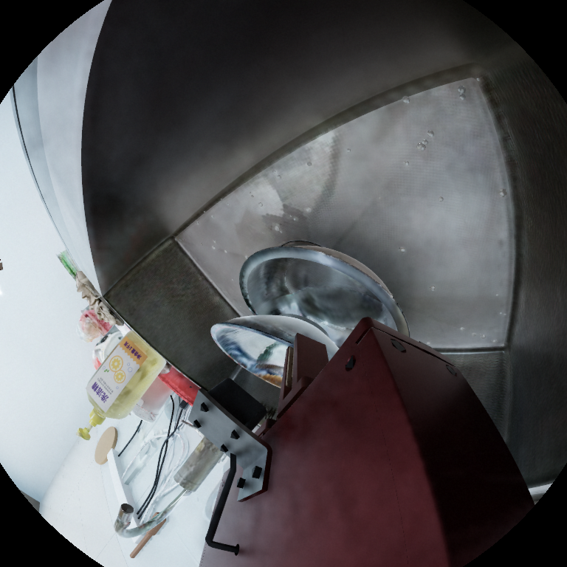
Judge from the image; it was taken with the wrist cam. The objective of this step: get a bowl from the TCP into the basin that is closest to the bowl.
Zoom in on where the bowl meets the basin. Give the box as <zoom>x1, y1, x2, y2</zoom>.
<zoom>210, 190, 500, 480</zoom>
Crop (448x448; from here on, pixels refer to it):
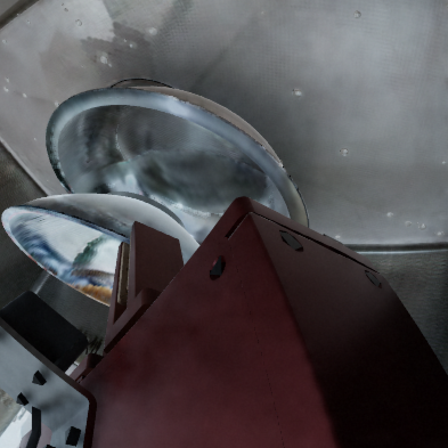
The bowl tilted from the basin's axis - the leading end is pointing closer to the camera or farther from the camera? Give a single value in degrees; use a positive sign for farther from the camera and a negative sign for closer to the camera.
-1
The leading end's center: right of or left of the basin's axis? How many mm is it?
Left, 9.9 mm
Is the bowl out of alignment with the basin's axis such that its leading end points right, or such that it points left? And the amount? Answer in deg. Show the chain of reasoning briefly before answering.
Leading end at (142, 219)
50 mm back along its center line: (114, 279)
If it were straight, that would be at (108, 276)
The difference has a component of 5.9 px right
At about 1.49 px/mm, that's 5.9 / 1.49 = 4.0 mm
Its back end leans asin(4.0 / 50) = 5° that way, so its leading end points left
=> Left, 5 deg
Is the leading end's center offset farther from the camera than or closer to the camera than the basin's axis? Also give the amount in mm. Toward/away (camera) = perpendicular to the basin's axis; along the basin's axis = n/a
Closer, 10.0 mm
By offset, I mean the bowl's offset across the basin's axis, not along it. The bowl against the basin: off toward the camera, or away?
toward the camera
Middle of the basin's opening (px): (164, 207)
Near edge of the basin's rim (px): (208, 129)
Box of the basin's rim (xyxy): [57, 104, 291, 273]
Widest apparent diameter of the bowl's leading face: 90 px
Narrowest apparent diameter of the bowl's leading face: 39 px
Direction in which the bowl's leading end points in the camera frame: [0.41, -0.72, 0.56]
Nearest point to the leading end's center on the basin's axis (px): (151, 230)
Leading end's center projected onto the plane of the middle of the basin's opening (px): (156, 195)
